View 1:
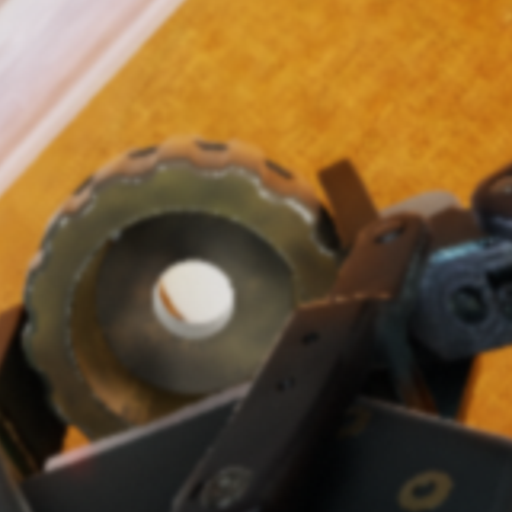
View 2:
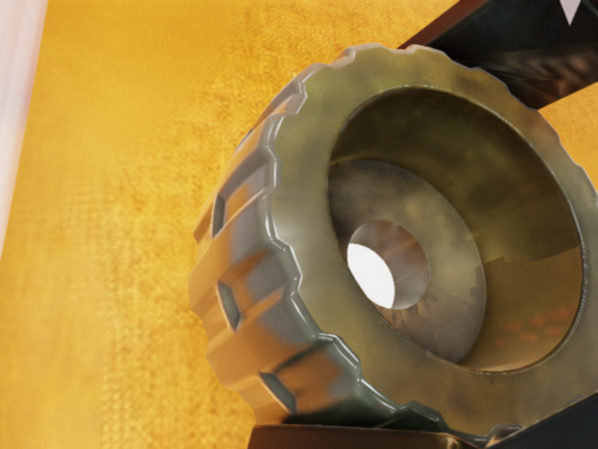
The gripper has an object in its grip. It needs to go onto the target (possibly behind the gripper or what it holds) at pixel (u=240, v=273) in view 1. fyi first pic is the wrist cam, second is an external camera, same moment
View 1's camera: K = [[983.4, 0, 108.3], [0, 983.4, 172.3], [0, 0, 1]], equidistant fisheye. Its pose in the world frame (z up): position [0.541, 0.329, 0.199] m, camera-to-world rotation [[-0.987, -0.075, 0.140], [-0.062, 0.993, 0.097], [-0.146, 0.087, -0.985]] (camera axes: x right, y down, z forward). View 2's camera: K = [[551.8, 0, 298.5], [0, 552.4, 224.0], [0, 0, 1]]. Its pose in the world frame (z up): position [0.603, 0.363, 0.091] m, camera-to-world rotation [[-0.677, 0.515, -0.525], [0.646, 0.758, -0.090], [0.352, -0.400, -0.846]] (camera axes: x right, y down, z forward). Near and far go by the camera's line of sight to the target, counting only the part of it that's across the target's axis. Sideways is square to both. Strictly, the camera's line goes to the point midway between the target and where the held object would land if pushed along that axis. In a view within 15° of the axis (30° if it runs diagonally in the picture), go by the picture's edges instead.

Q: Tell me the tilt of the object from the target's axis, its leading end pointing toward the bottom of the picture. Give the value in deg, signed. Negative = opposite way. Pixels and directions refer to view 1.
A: -2
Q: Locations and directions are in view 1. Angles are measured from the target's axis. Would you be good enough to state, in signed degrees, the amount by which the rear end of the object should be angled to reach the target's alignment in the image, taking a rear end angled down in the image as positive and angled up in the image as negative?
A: -2°
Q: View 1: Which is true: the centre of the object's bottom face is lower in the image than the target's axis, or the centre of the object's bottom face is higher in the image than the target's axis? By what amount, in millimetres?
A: 2.1 mm lower
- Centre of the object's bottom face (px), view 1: (196, 285)
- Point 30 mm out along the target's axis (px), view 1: (237, 305)
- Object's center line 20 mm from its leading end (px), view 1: (191, 311)
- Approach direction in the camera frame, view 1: [0.15, -0.09, 0.99]
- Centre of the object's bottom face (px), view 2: (355, 284)
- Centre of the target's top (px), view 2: (366, 254)
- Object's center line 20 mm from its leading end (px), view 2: (417, 246)
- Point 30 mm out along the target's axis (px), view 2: (458, 182)
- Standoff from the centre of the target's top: 3.3 mm
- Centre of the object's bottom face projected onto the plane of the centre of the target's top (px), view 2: (347, 290)
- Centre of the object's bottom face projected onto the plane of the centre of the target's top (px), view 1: (197, 282)
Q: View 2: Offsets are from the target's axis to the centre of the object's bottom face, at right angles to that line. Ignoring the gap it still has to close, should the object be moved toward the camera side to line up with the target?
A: No
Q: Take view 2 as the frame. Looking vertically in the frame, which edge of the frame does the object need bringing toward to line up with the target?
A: The top edge
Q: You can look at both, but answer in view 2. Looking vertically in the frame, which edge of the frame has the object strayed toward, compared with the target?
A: The bottom edge
